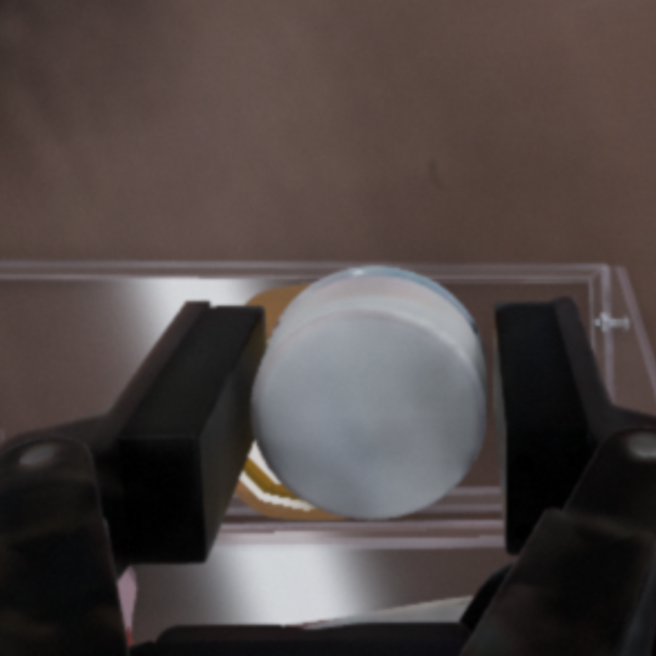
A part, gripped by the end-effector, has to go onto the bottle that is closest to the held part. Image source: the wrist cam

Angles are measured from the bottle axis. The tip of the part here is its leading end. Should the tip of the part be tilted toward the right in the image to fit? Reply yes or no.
no
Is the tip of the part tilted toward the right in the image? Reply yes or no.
yes
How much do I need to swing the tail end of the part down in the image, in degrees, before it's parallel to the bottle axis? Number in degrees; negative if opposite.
-26
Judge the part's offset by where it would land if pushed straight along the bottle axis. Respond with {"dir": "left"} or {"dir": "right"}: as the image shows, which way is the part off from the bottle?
{"dir": "right"}
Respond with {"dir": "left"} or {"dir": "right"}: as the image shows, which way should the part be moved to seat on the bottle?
{"dir": "left"}
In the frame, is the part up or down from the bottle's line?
It's up from the line in the frame.
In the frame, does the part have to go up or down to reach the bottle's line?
It has to go down in the frame.
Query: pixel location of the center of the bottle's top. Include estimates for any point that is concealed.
[306, 416]
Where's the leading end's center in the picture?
[377, 368]
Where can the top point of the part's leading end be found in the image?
[375, 265]
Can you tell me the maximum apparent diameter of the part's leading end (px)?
219 px
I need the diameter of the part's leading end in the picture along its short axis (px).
199 px
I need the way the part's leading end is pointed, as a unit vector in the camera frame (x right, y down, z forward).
[-0.02, -0.23, 0.97]
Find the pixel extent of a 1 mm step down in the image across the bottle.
5.5
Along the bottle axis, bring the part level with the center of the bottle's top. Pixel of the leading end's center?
[379, 366]
